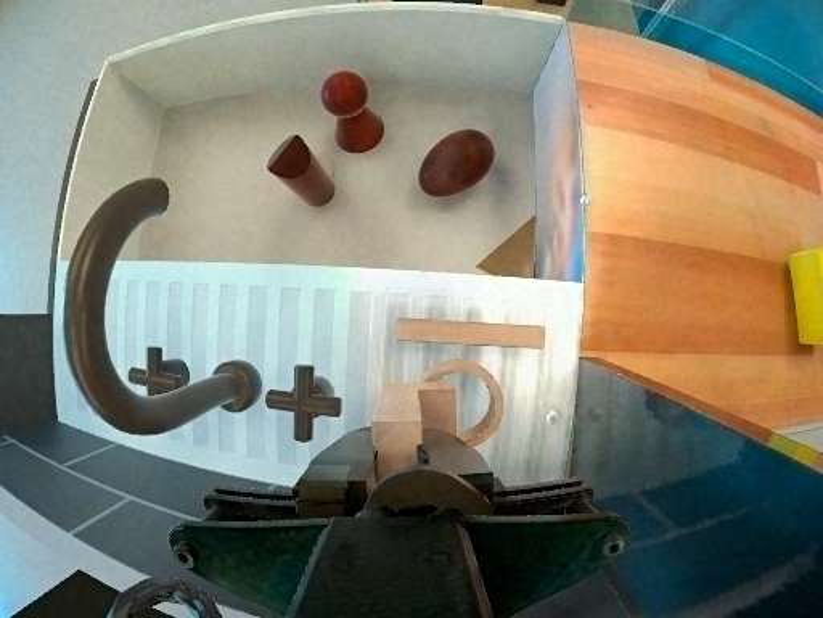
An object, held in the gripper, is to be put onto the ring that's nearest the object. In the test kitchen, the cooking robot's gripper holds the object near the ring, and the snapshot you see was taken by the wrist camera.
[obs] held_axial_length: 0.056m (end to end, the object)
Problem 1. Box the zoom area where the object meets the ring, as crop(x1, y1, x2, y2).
crop(300, 290, 590, 580)
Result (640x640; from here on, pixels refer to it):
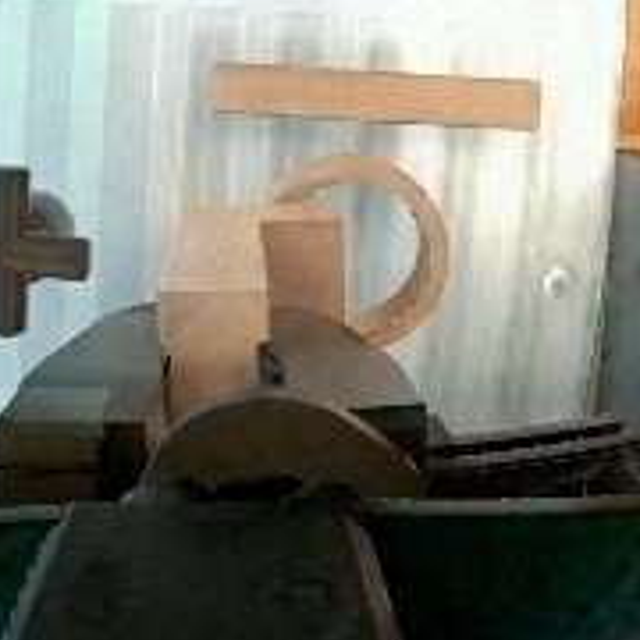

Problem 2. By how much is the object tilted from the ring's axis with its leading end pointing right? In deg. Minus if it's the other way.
-4

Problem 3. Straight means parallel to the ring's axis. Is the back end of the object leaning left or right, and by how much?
Right, 4°

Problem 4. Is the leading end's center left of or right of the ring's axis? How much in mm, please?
Left, 17.9 mm

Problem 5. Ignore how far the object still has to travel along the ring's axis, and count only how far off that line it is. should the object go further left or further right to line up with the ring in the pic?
further right

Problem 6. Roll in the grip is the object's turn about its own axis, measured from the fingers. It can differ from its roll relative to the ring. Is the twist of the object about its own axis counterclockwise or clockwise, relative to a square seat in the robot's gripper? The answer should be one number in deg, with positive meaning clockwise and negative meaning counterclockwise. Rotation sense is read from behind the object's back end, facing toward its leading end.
0

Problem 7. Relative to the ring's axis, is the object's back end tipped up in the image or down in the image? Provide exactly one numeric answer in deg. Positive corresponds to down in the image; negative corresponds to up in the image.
+1

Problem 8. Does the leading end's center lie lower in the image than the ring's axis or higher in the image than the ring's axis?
Lower

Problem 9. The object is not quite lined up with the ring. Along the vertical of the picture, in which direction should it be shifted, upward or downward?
Upward

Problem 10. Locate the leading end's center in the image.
[260, 274]

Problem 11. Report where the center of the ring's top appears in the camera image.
[350, 260]

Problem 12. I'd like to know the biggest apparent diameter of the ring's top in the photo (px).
202 px

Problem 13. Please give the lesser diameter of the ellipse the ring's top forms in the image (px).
191 px

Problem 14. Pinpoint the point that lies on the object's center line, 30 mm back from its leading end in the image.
[266, 324]

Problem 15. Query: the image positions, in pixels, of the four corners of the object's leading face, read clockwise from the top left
[181, 207], [334, 201], [336, 337], [187, 343]

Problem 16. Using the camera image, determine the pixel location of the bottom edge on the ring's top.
[348, 355]

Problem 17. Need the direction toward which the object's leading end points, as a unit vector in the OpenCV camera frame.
[-0.02, -0.01, 1.00]

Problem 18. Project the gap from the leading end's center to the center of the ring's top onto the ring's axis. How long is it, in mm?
Hard to tell when looking along the axis: roughly 0 to 11 mm. A side view would settle it.

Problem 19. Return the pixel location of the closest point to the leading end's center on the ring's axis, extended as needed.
[351, 263]

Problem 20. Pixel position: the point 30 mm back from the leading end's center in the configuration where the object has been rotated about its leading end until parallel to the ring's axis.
[254, 321]
